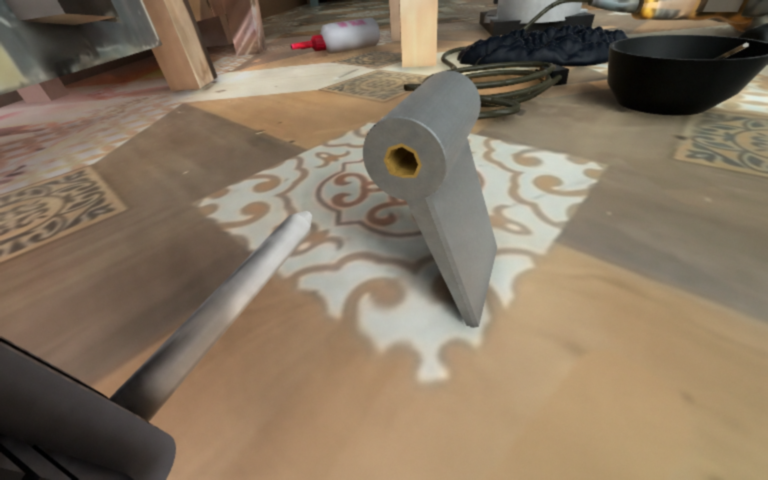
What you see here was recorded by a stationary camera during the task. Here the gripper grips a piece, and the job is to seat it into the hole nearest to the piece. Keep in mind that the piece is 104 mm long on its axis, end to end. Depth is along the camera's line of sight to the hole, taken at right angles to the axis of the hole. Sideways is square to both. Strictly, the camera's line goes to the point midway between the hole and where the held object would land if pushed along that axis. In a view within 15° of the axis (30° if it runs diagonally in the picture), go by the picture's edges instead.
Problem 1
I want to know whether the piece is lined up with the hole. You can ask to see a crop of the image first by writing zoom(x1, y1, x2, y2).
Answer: zoom(160, 100, 480, 420)
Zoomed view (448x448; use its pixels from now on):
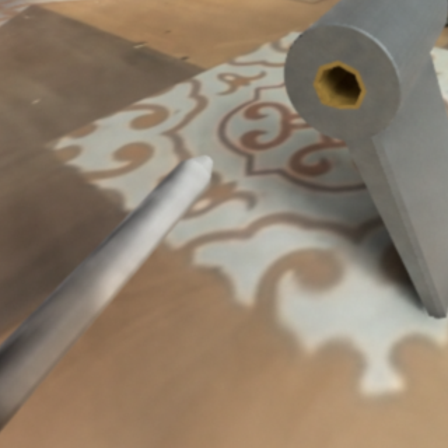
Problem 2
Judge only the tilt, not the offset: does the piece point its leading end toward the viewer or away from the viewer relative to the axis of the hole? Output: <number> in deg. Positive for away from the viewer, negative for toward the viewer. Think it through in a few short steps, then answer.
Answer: If it were straight, the piece would be seen about 52° from end-on
It's seen about 54° from end-on
Its tail end leans 54 - 52 = 2° away from the viewer, so its leading end points toward the viewer
Answer: -2
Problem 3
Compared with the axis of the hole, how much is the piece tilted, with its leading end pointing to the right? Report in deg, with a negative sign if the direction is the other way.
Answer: -2
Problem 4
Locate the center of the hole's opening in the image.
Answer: (339, 87)
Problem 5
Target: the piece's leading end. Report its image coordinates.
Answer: (207, 160)
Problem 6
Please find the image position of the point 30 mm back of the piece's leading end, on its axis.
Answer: (49, 333)
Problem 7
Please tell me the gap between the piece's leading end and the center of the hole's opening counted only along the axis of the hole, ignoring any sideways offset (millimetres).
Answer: 28.8 mm
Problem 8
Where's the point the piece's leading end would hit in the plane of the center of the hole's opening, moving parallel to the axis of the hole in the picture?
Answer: (290, 77)
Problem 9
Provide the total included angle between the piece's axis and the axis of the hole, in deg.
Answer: 3°
